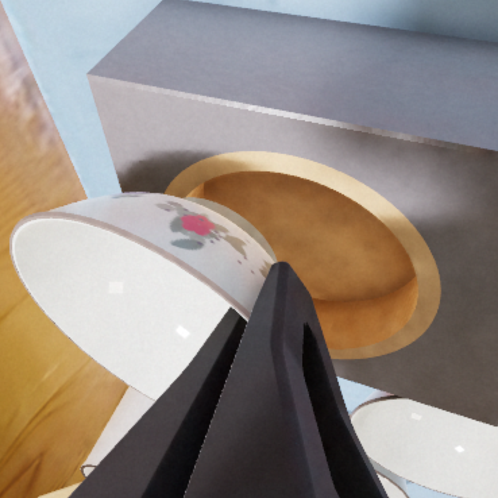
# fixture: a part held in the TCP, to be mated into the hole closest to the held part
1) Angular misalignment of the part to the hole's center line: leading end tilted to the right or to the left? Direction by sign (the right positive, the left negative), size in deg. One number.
5
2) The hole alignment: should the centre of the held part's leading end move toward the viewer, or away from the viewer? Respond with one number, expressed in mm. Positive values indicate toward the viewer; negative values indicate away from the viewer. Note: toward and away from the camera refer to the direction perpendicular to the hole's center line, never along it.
-2.3
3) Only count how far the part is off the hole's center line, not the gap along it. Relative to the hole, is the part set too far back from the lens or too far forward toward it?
Too far forward toward the lens, 2.3 mm.
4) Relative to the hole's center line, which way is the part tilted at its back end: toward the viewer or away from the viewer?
Away
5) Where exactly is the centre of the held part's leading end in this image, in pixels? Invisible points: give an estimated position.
(219, 248)
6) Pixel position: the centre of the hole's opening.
(288, 273)
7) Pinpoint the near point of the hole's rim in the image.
(339, 192)
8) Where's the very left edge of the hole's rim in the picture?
(176, 216)
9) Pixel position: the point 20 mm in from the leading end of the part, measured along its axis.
(185, 297)
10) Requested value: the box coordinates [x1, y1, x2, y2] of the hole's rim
[175, 170, 417, 349]
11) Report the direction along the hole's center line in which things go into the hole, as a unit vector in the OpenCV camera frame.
[0.37, -0.74, 0.56]
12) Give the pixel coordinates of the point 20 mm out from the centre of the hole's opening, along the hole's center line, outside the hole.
(266, 322)
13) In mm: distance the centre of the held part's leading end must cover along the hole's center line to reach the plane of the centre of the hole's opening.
5.6 mm
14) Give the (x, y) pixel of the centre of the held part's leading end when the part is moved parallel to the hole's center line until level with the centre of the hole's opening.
(226, 236)
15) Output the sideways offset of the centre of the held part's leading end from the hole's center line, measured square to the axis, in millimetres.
22.6
